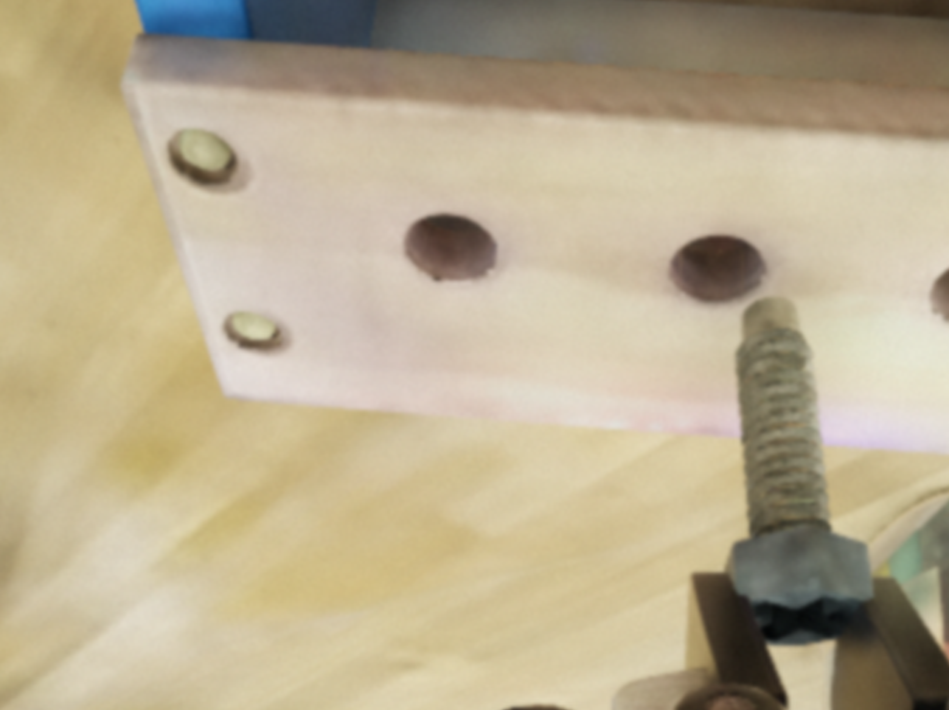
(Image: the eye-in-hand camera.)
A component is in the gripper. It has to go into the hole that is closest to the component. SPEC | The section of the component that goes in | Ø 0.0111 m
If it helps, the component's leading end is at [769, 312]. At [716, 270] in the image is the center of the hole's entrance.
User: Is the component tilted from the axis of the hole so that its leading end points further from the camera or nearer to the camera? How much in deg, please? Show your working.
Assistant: Leading end at [769, 312]
50 mm back along its center line: [796, 614]
If it were straight, that would be at [772, 606]
The difference has a component of 9.0 px further from the camera
At about 3.46 px/mm, that's 9.0 / 3.46 = 2.6 mm
Its back end leans asin(2.6 / 50) = 3° that way, so its leading end points nearer to the camera
Answer: 3° nearer
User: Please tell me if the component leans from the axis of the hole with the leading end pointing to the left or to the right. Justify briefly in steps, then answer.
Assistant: Leading end at [769, 312]
50 mm back along its center line: [796, 614]
If it were straight, that would be at [772, 606]
The difference has a component of 25.1 px to the right
At about 7.62 px/mm, that's 25.1 / 7.62 = 3.3 mm
Its back end leans asin(3.3 / 50) = 4° that way, so its leading end points to the left
Answer: Left
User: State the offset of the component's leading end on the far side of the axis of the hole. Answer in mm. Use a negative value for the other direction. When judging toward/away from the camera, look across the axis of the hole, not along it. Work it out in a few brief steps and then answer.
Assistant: Leading end at [769, 312], hole at [716, 270]
Gap along the axis ≈ 6.8 mm
Pushed straight in, it lands at [769, 277]
Its miss has a component of 9.5 px further from the camera
Scale that way ≈ 4.61 px/mm
Offset = 9.5 / 4.61 = 2.1 mm
Answer: 2.1
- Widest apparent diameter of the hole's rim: 94 px
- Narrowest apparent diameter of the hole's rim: 65 px
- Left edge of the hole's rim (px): [669, 272]
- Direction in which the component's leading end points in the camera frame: [0.00, -0.92, 0.40]
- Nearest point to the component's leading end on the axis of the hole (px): [715, 305]
